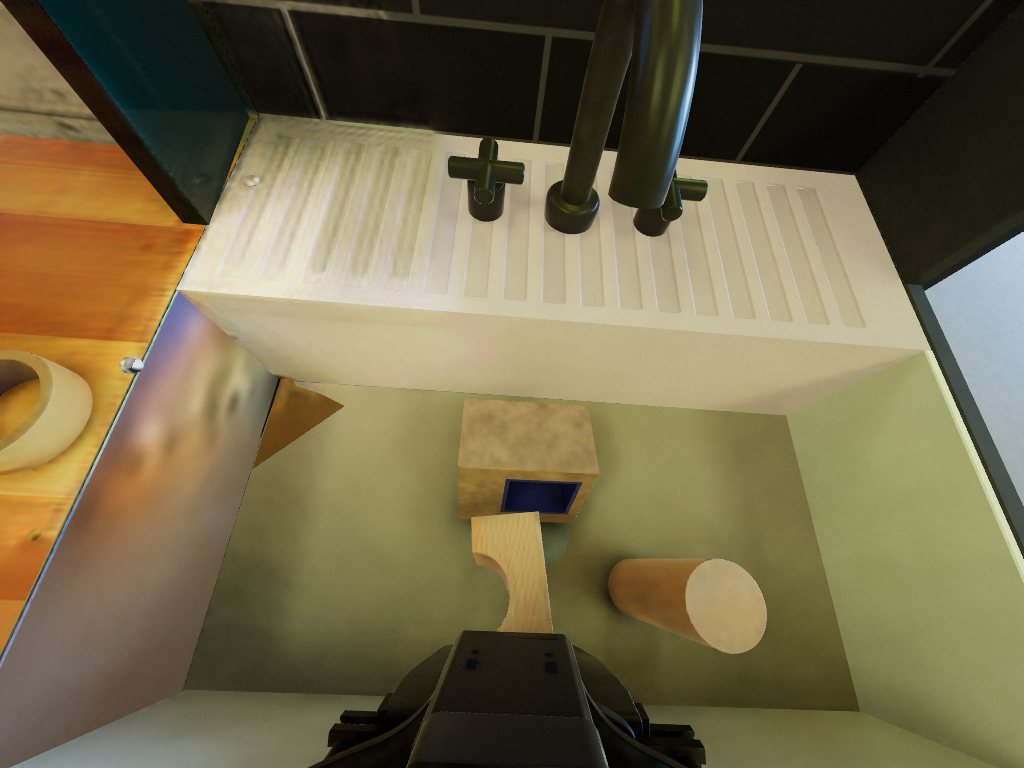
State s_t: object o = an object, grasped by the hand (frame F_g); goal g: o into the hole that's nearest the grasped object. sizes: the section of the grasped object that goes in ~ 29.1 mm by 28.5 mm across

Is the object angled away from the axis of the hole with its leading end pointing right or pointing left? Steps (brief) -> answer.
Leading end at (505, 523)
30 mm back along its center line: (510, 596)
If it were straight, that would be at (504, 595)
The difference has a component of 5.8 px right
At about 2.43 px/mm, that's 5.8 / 2.43 = 2.4 mm
Its tail end leans asin(2.4 / 30) = 5° that way, so its leading end points left
Final answer: Left

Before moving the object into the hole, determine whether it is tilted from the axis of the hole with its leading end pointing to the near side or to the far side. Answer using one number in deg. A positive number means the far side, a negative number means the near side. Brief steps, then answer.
If it were straight, the object would be seen about 67° from end-on
It's seen about 75° from end-on
Its tail end leans 75 - 67 = 8° to the far side, so its leading end points to the near side
Final answer: -8

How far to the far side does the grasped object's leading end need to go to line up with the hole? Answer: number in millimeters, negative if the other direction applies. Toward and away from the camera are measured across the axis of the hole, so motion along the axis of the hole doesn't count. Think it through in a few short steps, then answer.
Leading end at (505, 523), hole at (538, 498)
Gap along the axis ≈ 14.5 mm
Pushed straight in, it lands at (505, 493)
Its miss has a component of 4.8 px to the near side
Scale that way ≈ 0.95 px/mm
Offset = 4.8 / 0.95 = 5.1 mm
Final answer: +5.1

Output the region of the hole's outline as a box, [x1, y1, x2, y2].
[504, 481, 577, 512]

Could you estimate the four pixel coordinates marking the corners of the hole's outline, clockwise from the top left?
(509, 481), (577, 484), (564, 512), (504, 510)

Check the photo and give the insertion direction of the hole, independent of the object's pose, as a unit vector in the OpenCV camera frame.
[0.00, -0.74, 0.67]

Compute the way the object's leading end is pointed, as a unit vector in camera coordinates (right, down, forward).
[-0.09, -0.82, 0.56]
